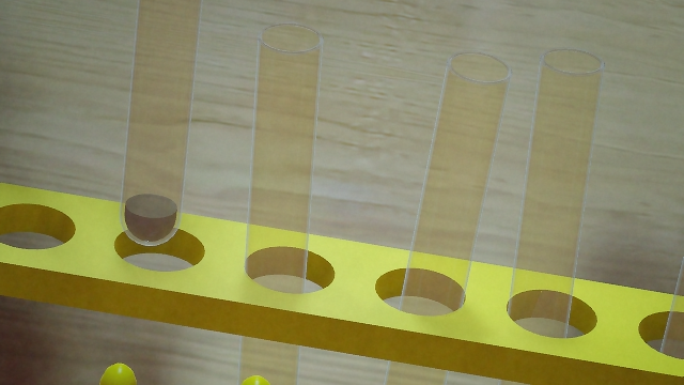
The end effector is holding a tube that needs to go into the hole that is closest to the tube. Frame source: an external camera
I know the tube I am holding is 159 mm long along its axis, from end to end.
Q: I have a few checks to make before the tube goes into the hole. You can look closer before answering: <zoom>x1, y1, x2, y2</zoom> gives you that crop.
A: <zoom>0, 10, 330, 340</zoom>
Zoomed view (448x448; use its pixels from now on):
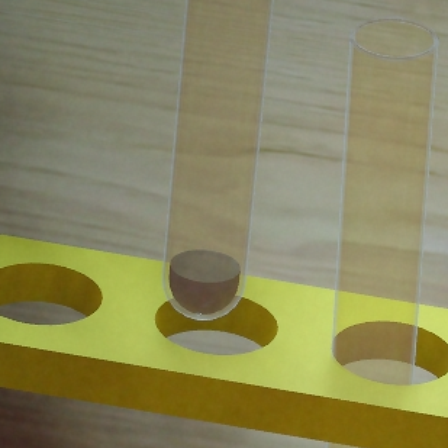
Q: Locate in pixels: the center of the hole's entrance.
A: (216, 323)
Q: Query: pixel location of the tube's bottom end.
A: (200, 315)
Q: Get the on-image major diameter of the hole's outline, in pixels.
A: 123 px
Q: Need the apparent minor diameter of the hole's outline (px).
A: 62 px
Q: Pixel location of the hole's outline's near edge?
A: (213, 355)
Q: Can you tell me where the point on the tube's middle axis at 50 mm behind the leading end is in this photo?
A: (224, 62)
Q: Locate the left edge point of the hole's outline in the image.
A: (154, 317)
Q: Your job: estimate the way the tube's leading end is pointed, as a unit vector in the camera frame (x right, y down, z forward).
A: [-0.11, 0.89, 0.45]
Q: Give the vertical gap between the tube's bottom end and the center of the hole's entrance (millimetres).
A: 2 mm
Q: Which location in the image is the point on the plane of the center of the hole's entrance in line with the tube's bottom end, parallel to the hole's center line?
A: (199, 325)
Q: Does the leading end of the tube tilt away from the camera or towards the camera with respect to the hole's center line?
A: Towards
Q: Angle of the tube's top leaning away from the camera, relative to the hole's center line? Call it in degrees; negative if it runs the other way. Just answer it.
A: +2
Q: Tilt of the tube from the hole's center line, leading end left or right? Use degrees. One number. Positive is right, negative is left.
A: 0
